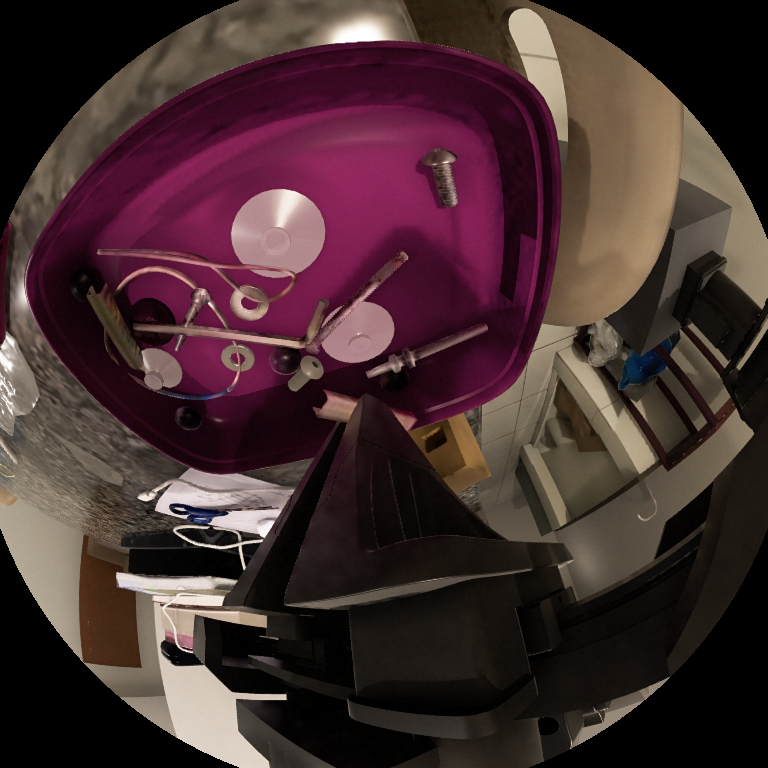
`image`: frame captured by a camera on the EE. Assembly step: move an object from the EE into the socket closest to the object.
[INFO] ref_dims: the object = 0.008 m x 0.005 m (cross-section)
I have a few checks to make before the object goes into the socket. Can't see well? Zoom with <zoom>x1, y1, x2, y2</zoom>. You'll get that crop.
<zoom>370, 390, 470, 490</zoom>
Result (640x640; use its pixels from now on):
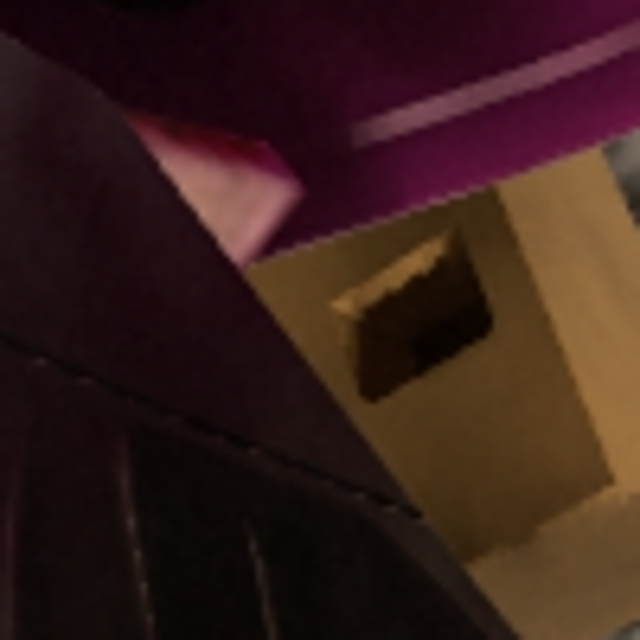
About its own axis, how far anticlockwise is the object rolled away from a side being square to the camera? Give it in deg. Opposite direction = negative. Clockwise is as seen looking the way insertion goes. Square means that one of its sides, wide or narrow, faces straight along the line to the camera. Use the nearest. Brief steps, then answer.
Across its leading end, its midline runs from (217, 254) to (287, 167)
Square to the camera, that would run from (240, 269) to (264, 153)
So it's rolled about 33° clockwise
=> -33
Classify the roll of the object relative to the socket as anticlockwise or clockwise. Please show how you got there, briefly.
Across its leading end, its midline runs from (217, 254) to (287, 167)
Matched to the socket, that would run from (210, 242) to (295, 179)
So it's rolled about 16° anticlockwise
=> Anticlockwise
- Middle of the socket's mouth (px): (410, 317)
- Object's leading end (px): (252, 211)
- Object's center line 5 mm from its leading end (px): (205, 202)
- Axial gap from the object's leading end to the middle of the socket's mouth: 21.8 mm
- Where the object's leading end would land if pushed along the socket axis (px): (420, 295)
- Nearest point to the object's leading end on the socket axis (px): (241, 236)
